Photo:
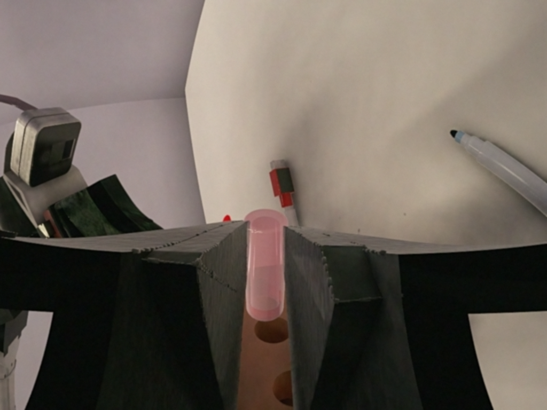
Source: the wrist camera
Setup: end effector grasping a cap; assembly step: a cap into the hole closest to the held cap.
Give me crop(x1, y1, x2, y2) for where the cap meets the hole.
crop(140, 150, 360, 370)
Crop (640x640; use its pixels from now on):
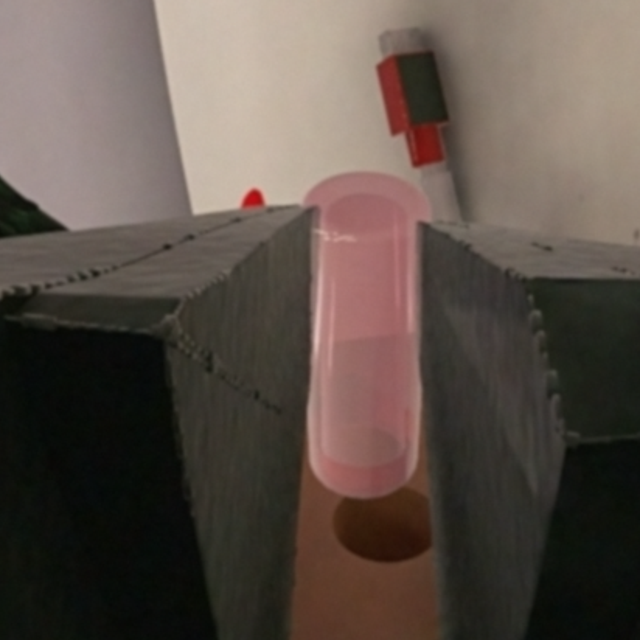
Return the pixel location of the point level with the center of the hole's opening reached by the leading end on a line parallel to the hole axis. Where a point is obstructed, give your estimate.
x=362, y=522
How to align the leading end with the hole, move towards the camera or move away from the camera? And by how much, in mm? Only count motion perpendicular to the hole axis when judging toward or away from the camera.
away, 0.2 mm
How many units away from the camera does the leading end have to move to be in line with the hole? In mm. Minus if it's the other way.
0.2
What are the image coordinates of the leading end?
x=363, y=456
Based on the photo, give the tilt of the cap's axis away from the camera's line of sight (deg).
39.2°
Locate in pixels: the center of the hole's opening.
x=386, y=521
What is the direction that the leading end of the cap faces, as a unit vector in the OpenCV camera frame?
[-0.03, 0.88, 0.48]
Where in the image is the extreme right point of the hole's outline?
x=441, y=522
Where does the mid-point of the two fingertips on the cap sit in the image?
x=366, y=211
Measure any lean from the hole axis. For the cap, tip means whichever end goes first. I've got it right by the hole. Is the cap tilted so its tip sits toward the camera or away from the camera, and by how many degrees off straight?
Tip away from the camera, 7.5°
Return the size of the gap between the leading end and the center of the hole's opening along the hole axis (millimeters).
12.9 mm
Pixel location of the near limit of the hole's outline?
x=386, y=563
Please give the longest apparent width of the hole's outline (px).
109 px
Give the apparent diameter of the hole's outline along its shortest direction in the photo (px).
78 px
